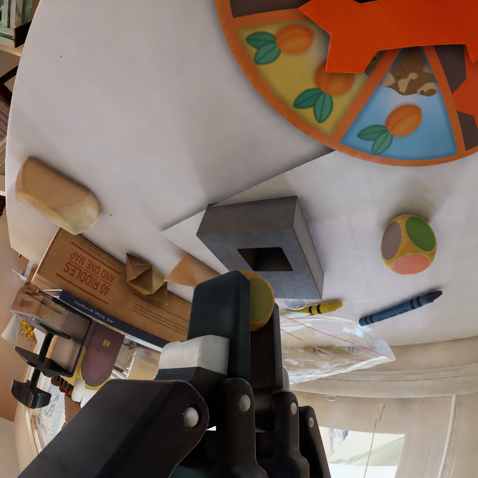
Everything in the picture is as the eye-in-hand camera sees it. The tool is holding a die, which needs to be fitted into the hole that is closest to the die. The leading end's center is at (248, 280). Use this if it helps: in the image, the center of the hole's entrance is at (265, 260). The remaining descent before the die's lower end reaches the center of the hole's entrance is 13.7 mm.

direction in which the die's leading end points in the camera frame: [0.29, -0.81, 0.52]
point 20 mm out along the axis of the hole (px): (257, 301)
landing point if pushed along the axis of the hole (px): (254, 252)
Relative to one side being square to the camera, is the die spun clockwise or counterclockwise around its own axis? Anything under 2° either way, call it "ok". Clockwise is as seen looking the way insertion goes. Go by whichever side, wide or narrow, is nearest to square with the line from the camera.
clockwise
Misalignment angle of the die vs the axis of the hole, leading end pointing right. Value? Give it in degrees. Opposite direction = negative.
4
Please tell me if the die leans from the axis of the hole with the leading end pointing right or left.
right
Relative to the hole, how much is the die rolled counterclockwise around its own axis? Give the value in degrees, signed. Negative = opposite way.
26
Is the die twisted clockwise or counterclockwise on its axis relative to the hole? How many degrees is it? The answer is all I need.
counterclockwise, 26°
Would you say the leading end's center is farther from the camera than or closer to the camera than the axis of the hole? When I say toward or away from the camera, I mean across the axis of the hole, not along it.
closer
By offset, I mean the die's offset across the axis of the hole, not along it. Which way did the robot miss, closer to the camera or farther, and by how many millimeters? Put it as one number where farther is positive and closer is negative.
-4.8 mm
